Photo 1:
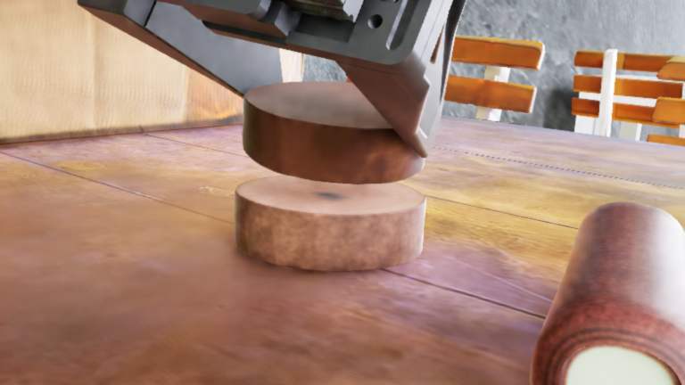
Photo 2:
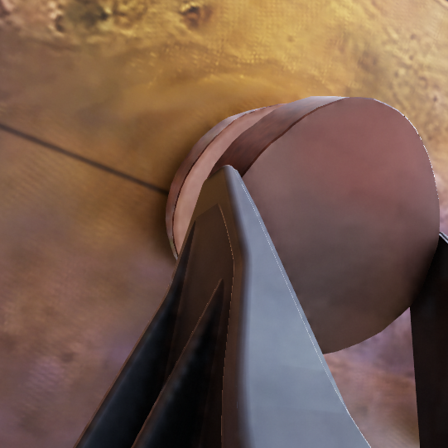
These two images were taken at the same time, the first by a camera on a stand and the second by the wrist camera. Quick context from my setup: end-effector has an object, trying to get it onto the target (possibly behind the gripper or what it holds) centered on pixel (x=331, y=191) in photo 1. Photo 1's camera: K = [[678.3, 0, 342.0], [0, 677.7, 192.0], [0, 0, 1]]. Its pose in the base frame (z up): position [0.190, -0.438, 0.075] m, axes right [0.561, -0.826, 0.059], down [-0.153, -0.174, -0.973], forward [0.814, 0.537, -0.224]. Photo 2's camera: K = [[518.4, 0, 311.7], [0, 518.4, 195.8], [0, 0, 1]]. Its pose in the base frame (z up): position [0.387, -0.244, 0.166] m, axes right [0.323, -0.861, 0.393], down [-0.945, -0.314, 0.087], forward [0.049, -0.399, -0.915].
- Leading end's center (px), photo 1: [335, 151]
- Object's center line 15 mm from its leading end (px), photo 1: [339, 111]
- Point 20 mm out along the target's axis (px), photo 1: [334, 136]
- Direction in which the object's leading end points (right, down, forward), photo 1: [-0.10, 0.93, 0.36]
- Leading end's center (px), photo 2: [306, 215]
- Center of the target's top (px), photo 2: [287, 212]
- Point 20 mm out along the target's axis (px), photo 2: [313, 221]
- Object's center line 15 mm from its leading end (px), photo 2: [333, 230]
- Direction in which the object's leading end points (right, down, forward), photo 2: [-0.46, -0.22, 0.86]
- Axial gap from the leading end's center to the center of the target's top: 14.6 mm
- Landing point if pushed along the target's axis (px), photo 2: [288, 210]
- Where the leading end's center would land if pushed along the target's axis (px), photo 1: [333, 191]
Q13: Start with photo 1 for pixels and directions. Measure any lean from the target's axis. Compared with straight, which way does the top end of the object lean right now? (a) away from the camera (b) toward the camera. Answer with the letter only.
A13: b
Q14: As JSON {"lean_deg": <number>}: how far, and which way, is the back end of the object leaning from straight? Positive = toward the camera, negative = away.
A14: {"lean_deg": 8}
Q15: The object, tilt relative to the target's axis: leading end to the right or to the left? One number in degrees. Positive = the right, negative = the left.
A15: -2
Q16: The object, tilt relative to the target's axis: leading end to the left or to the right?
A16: Left
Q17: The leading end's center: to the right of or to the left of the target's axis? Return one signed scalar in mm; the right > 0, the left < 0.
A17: 0.5
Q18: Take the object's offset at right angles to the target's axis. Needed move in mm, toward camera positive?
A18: 0.7 mm
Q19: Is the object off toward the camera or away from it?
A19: away
